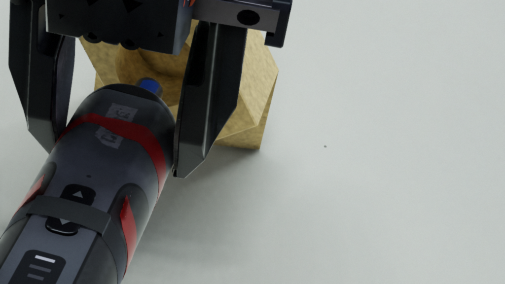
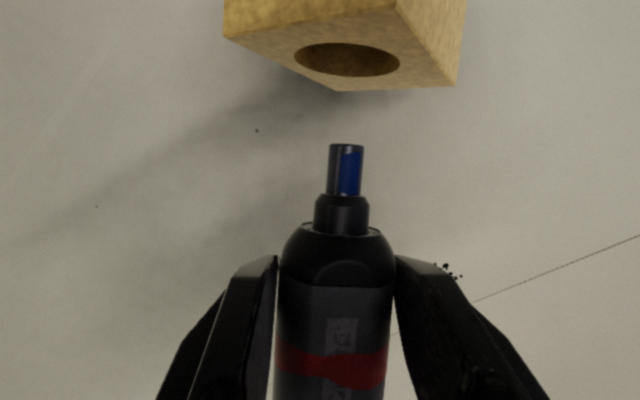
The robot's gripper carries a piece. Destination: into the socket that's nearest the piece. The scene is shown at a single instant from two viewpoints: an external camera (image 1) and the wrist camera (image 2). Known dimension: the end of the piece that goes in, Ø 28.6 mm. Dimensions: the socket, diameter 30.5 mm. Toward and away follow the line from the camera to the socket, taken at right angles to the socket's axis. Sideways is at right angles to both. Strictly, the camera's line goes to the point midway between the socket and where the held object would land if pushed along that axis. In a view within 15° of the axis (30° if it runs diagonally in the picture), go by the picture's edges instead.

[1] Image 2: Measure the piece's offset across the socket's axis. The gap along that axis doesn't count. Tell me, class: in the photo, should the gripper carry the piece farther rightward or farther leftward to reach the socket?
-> It should carry it farther leftward.
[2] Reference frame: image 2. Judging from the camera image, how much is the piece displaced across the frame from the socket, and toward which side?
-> 2.4 mm toward the right
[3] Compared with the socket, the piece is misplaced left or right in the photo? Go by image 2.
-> Right
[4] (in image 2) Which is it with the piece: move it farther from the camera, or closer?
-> Move it farther from the camera, 2.5 mm.
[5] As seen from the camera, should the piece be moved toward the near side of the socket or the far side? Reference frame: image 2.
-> far
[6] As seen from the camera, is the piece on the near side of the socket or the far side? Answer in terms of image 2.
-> near
